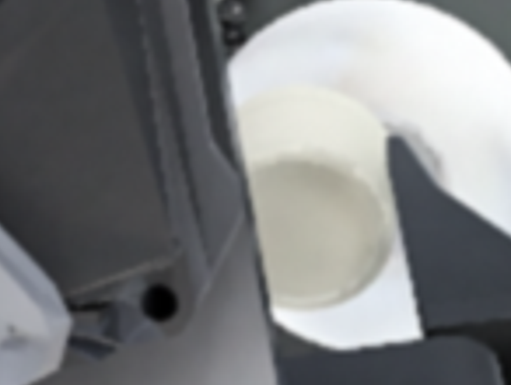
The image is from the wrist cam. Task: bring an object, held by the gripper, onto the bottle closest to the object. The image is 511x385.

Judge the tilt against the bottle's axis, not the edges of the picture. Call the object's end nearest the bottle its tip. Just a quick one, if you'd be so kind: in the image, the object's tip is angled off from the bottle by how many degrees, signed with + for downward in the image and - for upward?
-22°
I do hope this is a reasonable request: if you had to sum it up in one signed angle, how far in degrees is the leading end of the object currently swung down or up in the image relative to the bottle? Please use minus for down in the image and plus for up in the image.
+22°
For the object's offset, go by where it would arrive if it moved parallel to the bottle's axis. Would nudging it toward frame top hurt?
Yes
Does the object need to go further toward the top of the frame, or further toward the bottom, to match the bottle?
Further toward the bottom
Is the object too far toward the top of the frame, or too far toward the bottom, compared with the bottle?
Too far toward the top
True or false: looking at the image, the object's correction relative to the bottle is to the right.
True
